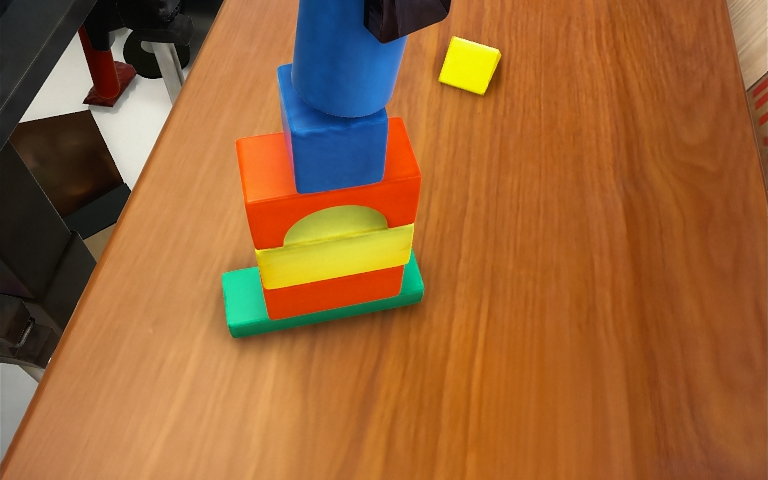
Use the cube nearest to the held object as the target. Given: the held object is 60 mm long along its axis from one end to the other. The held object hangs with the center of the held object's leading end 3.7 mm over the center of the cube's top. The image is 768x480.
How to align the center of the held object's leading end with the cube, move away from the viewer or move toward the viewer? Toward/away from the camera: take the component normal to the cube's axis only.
away
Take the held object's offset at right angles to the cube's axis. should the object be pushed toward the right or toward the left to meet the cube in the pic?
toward the left
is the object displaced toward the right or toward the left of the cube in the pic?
toward the right
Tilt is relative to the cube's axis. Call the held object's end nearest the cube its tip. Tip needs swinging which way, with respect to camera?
Away from the camera.
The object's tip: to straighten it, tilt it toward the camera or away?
Away, by 4°.
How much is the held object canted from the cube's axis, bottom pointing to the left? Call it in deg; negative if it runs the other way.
+8
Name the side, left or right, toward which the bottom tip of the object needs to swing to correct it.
right
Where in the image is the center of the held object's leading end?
(342, 84)
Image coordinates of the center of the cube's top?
(331, 90)
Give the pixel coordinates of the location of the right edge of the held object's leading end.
(392, 89)
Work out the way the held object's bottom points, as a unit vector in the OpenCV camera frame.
[-0.19, 0.60, 0.78]
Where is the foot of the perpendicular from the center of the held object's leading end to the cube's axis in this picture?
(330, 81)
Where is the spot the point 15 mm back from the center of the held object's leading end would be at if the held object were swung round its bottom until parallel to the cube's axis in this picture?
(342, 43)
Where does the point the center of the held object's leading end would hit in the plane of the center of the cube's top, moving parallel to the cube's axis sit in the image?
(342, 93)
